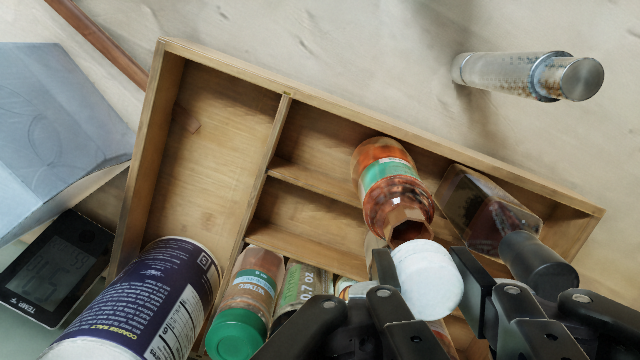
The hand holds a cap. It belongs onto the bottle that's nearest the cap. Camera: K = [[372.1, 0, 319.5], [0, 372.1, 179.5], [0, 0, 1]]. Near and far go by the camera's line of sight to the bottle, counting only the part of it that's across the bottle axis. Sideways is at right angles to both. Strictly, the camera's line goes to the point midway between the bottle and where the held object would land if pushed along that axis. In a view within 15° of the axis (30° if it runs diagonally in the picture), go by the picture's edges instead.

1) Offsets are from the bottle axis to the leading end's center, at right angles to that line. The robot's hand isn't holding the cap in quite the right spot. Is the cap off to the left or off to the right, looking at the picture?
It's off to the left.
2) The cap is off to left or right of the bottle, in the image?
Left
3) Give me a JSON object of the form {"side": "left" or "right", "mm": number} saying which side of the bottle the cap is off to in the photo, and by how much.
{"side": "left", "mm": 1.9}
